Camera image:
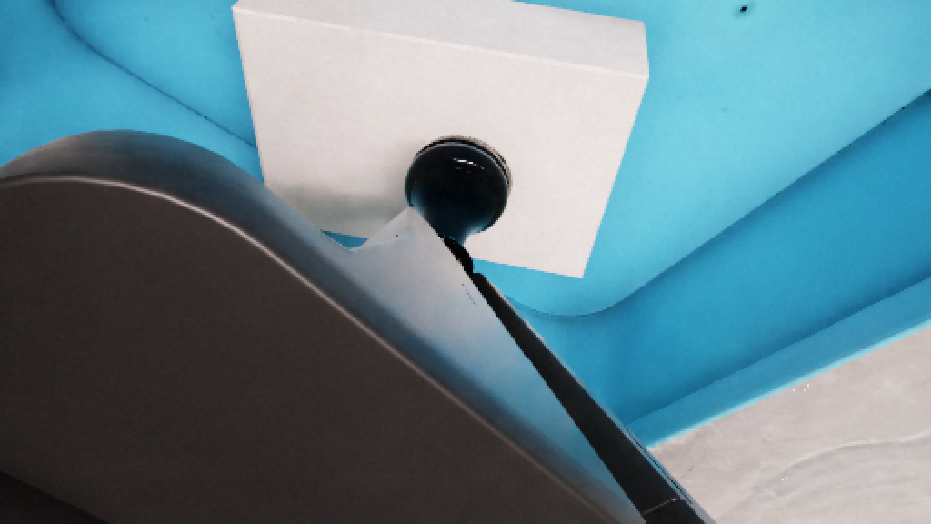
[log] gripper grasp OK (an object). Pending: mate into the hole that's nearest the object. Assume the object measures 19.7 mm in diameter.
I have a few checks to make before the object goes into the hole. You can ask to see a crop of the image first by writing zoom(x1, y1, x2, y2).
zoom(250, 0, 620, 370)
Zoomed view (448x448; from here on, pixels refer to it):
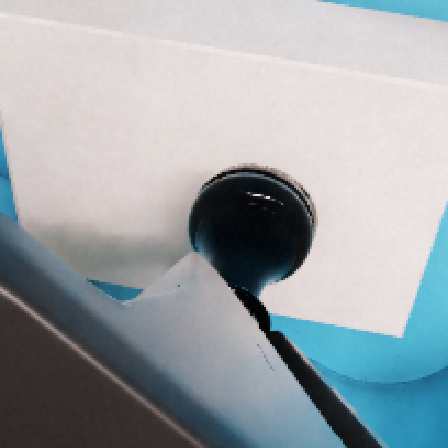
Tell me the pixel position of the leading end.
(255, 215)
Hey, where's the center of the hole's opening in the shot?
(256, 217)
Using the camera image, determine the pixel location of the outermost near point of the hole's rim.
(270, 167)
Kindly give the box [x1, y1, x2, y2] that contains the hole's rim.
[195, 164, 317, 265]
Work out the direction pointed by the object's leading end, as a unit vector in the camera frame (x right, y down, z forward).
[0.16, -0.67, 0.72]
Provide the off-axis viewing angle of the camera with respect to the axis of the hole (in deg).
38 deg
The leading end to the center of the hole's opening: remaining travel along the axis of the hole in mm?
17 mm
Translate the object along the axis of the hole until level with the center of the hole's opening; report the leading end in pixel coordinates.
(271, 157)
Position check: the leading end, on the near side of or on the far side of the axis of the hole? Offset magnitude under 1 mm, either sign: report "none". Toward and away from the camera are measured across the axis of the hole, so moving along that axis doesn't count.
near side
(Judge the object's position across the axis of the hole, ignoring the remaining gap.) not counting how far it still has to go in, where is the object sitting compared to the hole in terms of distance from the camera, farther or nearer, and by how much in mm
nearer, 14 mm
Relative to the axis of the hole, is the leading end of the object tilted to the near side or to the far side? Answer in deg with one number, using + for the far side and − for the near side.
2
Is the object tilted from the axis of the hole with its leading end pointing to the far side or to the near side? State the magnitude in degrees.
far side, 2 deg
